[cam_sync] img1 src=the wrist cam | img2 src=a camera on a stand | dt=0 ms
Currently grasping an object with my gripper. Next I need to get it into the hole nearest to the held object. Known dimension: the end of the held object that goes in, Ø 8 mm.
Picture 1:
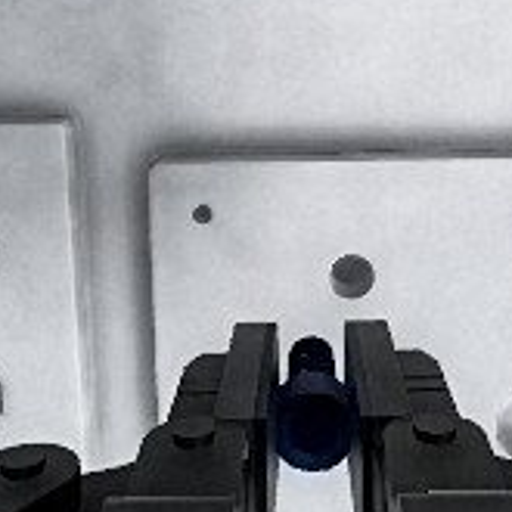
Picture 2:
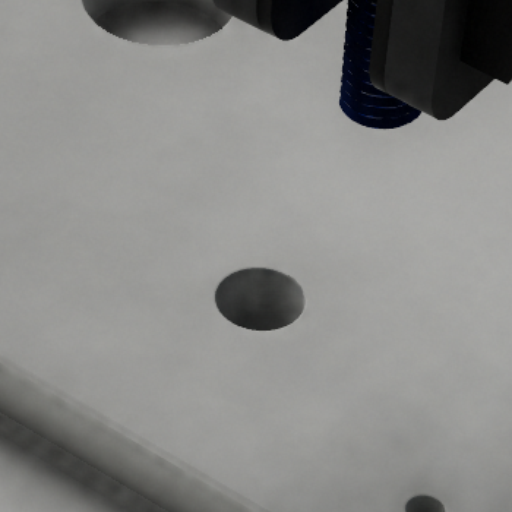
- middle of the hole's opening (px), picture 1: [351, 277]
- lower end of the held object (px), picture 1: [311, 357]
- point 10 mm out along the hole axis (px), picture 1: [353, 293]
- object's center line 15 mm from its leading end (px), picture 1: [312, 394]
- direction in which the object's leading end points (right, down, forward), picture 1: [-0.01, -0.18, 0.98]
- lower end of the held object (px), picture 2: [382, 103]
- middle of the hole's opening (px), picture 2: [260, 298]
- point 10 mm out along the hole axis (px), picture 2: [265, 225]
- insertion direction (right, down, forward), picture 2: [-0.11, 0.68, 0.73]
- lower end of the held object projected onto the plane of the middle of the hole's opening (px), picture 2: [360, 300]
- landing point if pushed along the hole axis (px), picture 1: [311, 308]
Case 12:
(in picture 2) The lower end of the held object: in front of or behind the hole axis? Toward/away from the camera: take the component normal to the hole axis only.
behind
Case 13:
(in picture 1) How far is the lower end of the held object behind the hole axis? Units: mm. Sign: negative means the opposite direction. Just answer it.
6
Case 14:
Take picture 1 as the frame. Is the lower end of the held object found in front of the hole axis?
no
